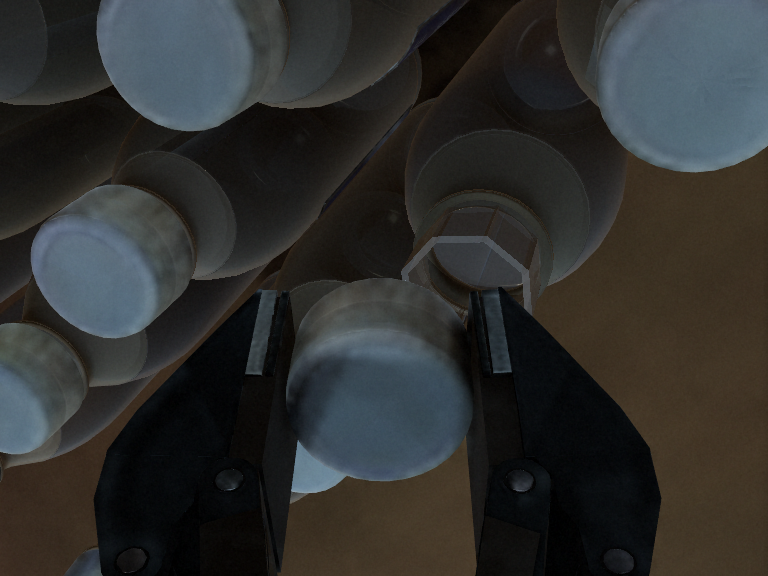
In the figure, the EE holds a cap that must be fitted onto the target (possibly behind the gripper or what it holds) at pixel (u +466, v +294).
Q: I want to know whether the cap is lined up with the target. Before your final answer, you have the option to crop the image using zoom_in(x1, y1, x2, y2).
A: zoom_in(260, 126, 710, 576)
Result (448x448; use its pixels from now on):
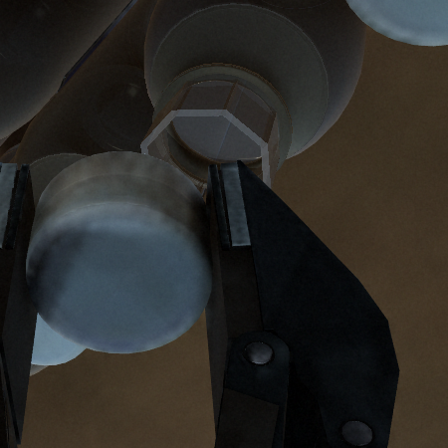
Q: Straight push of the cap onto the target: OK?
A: No. Tilt the cap's back end 14° left and 6° to the far side, pivoting on its leading end. Shift the cap 9.7 mm right and 8.9 mm to the near side. Then guide it straight on.
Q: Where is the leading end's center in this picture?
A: [121, 226]
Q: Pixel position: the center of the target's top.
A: [205, 167]
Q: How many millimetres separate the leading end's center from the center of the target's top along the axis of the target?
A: 16.8 mm
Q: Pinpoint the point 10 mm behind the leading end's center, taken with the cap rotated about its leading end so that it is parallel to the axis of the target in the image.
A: [105, 257]
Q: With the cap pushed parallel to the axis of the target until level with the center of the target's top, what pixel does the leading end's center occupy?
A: [145, 181]
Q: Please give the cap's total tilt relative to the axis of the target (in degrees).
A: 15
